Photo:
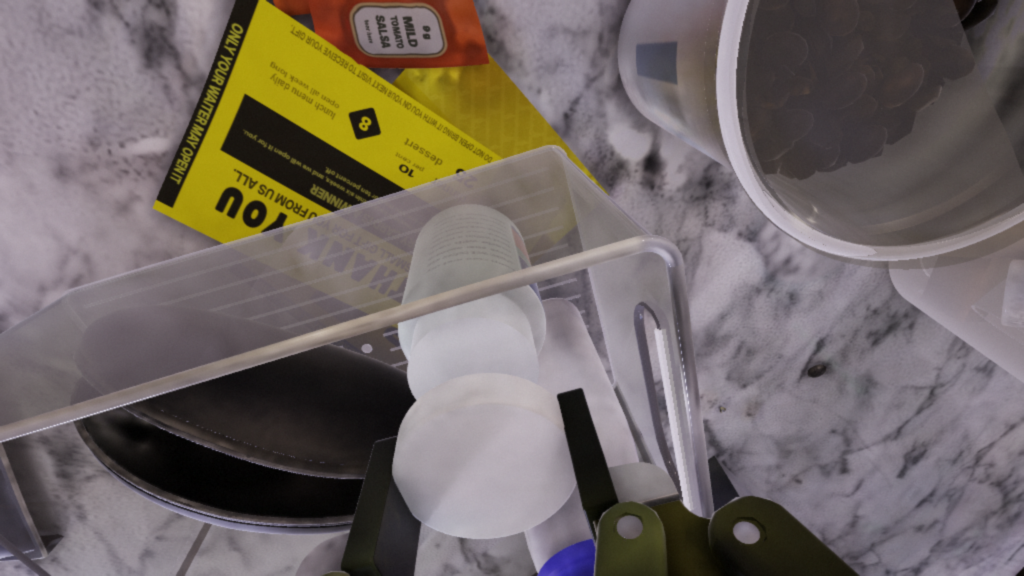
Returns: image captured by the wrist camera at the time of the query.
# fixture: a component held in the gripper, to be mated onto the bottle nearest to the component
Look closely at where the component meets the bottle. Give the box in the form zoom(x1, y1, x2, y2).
zoom(380, 250, 690, 560)
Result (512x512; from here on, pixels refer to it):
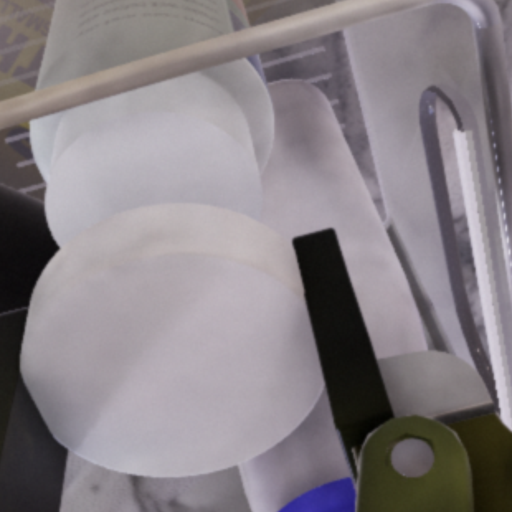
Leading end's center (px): [175, 321]
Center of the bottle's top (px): [155, 206]
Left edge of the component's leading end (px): [28, 329]
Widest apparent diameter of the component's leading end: 289 px
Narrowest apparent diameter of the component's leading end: 220 px
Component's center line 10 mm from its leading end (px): [177, 369]
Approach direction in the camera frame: [-0.08, -0.44, 0.90]
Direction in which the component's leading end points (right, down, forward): [-0.08, -0.43, 0.90]
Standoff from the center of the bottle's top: 25 mm
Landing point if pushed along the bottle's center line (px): [170, 225]
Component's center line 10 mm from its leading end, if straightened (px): [177, 369]
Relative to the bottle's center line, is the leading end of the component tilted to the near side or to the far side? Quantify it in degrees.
0 degrees
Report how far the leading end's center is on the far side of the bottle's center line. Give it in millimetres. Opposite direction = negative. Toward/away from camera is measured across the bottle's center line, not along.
4
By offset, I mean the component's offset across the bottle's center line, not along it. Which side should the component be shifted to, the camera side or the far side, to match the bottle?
The camera side, 4 mm.
